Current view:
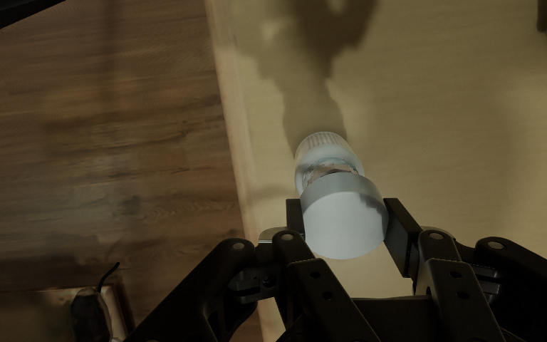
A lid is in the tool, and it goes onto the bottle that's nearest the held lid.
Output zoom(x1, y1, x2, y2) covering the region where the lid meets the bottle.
zoom(250, 130, 430, 310)
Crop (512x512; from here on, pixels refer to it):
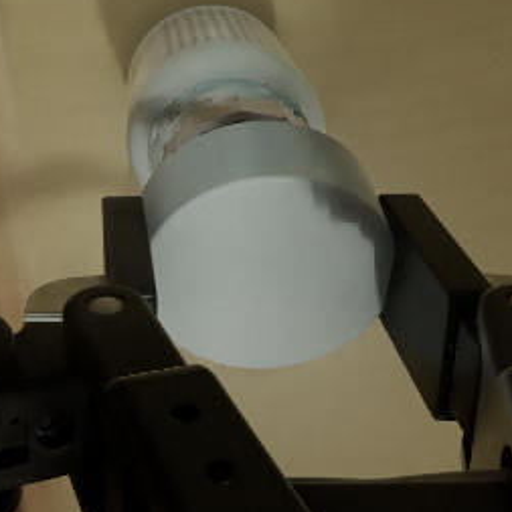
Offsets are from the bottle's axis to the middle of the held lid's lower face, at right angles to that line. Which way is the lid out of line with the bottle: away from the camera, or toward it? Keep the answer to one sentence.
It is out of line toward the camera.
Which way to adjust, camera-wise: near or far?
Far.
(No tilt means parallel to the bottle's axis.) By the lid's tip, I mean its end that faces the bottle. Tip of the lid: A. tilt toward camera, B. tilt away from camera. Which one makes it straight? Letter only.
B
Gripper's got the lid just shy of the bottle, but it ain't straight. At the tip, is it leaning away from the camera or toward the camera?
Toward
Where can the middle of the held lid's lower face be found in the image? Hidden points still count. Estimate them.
(254, 219)
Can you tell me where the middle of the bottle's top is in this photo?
(245, 193)
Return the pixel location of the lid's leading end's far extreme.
(283, 302)
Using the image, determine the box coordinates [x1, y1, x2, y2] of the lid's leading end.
[135, 119, 374, 307]
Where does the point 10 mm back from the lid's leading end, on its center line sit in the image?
(261, 254)
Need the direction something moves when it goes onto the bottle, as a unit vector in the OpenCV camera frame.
[0.07, -0.29, 0.95]
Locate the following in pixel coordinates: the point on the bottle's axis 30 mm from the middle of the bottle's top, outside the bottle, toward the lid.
(264, 252)
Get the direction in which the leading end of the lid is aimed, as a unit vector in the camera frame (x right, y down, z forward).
[0.04, -0.53, 0.85]
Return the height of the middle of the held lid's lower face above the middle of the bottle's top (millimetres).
29.6
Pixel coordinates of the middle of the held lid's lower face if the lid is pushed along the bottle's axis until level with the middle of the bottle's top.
(236, 165)
